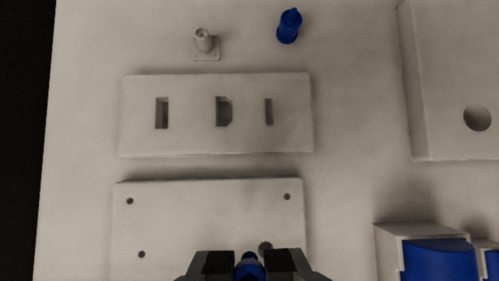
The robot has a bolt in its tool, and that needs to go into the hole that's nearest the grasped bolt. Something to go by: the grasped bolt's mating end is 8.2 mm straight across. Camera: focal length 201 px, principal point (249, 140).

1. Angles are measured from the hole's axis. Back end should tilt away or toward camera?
away
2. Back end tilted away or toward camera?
toward
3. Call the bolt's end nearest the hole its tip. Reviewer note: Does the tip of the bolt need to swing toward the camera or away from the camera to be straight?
The tip needs to swing 9° toward the camera.
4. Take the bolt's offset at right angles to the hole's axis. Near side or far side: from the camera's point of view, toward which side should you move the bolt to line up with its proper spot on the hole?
Far side
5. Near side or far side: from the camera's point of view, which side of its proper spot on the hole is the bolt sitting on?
Near side
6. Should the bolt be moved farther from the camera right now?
Yes
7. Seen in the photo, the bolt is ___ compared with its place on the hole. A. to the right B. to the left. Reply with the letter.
B
